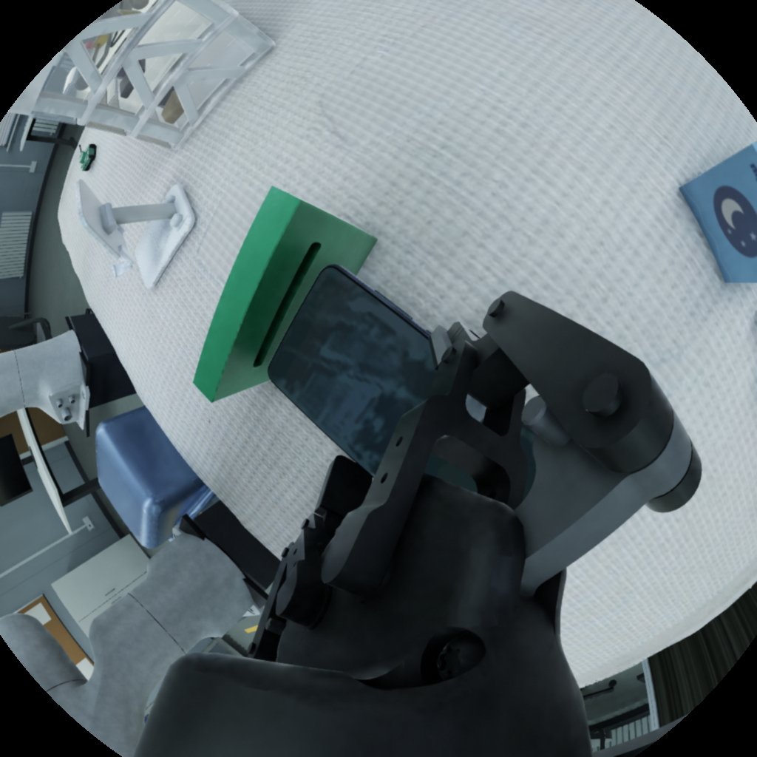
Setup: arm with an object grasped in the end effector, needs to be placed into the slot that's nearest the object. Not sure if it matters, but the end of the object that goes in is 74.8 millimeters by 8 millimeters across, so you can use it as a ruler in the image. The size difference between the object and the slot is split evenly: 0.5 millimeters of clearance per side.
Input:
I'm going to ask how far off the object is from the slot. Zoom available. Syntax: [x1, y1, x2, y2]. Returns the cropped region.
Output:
[190, 190, 460, 460]
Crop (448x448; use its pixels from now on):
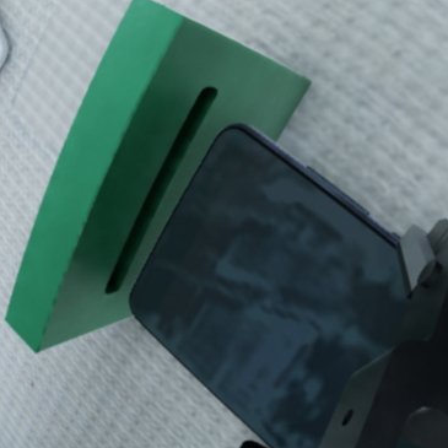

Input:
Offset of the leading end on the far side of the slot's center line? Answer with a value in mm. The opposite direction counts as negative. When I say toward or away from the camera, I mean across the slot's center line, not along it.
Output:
7

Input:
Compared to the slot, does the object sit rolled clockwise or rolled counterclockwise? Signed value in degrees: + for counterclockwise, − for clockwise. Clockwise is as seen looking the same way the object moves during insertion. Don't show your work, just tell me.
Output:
-0.3

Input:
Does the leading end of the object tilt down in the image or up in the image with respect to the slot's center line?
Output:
Up

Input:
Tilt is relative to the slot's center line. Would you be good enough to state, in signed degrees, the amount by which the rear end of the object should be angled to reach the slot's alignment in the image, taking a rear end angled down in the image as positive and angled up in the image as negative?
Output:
-3.4°

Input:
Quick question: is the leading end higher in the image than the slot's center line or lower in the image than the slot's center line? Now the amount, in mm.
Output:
Lower, 1 mm

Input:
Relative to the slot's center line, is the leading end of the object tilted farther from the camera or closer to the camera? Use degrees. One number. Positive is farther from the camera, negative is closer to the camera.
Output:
1.9

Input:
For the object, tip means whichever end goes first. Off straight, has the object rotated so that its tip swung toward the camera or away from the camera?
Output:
Away from the camera
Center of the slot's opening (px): (155, 196)
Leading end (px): (173, 214)
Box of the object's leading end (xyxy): [127, 123, 229, 295]
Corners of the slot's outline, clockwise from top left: (204, 85), (219, 89), (119, 290), (102, 296)
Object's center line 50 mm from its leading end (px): (289, 317)
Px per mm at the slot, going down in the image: 3.3
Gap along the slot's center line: 6 mm
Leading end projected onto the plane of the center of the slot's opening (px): (161, 205)
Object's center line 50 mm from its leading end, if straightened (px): (297, 309)
